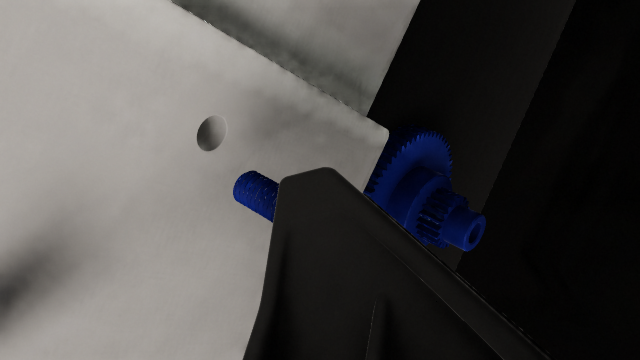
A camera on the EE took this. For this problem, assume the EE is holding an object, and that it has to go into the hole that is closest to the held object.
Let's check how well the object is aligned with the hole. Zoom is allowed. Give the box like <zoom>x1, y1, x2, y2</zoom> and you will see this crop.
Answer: <zoom>100, 80, 270, 250</zoom>
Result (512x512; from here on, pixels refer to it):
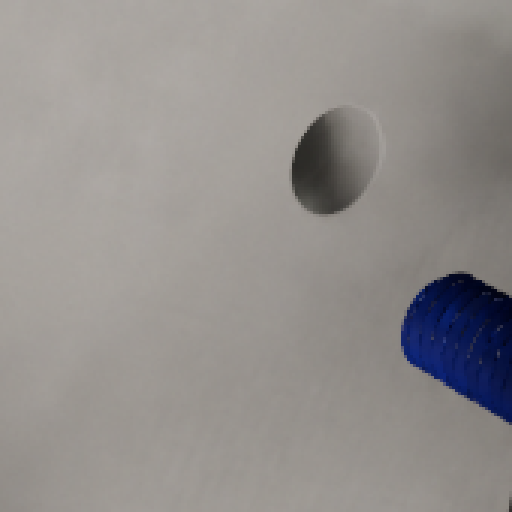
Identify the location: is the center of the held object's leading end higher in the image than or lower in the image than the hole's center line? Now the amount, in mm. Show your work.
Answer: Leading end at (440, 319), hole at (338, 161)
Gap along the axis ≈ 17.5 mm
Pushed straight in, it lands at (296, 238)
Its miss has a component of 87.8 px down in the image
Scale that way ≈ 12.44 px/mm
Offset = 87.8 / 12.44 = 7.1 mm
So: 7.1 mm lower
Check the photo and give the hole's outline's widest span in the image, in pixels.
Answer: 112
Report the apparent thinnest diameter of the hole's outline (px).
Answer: 80
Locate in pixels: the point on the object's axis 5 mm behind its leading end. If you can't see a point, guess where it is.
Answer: (484, 344)
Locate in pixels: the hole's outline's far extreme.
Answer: (373, 181)
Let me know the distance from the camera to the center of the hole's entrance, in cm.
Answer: 15.9 cm
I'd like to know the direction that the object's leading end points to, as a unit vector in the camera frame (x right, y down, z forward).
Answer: [-0.72, -0.37, 0.58]
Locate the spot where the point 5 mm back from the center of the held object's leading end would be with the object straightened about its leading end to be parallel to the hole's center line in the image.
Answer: (485, 344)
